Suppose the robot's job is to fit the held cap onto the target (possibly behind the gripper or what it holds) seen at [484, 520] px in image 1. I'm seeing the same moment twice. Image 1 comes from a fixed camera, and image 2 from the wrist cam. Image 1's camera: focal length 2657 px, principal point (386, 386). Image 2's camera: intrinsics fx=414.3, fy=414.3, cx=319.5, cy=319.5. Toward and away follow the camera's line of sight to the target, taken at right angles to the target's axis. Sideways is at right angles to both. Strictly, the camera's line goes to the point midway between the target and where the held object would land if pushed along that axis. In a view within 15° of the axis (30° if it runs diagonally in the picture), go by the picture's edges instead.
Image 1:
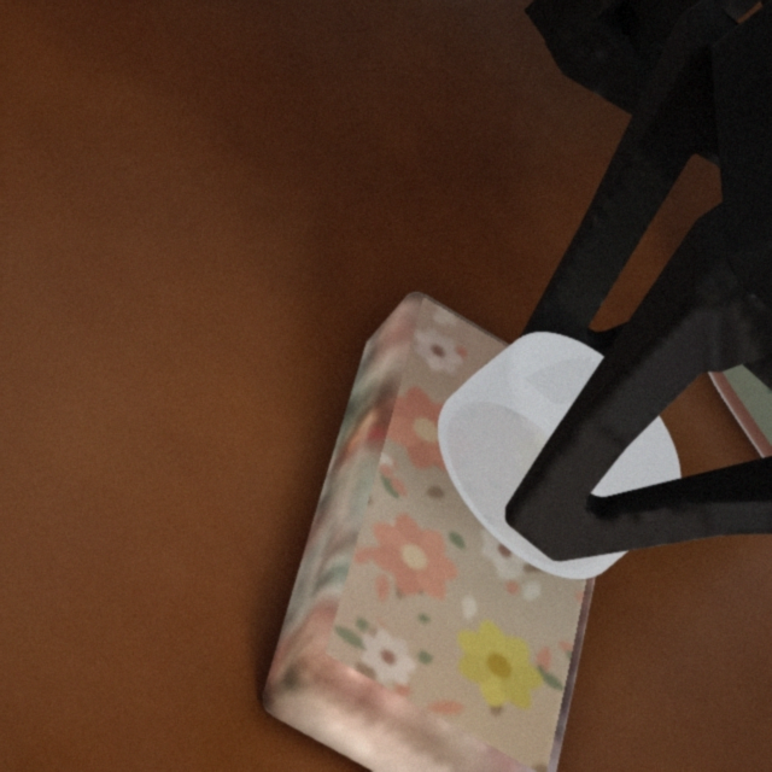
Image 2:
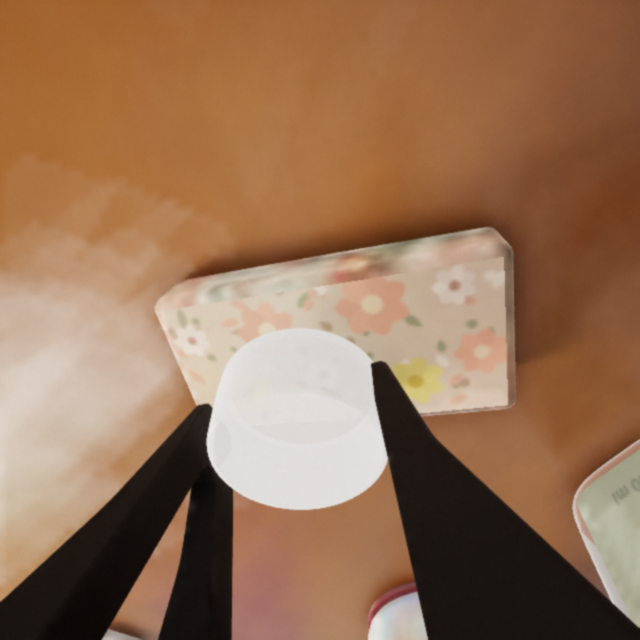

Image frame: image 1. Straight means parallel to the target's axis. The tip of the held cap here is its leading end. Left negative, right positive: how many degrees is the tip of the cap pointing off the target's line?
-3.0°
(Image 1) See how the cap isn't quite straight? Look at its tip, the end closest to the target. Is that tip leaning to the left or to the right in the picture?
Left
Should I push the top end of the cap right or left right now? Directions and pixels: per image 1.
Left
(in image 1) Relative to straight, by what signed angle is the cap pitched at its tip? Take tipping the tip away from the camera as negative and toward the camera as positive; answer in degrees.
+8.1°
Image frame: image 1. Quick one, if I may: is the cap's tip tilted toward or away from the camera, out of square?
Toward
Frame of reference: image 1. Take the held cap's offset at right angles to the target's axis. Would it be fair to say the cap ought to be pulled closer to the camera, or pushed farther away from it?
pushed
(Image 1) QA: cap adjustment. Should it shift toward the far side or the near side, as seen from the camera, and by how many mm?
Far side, 6.5 mm
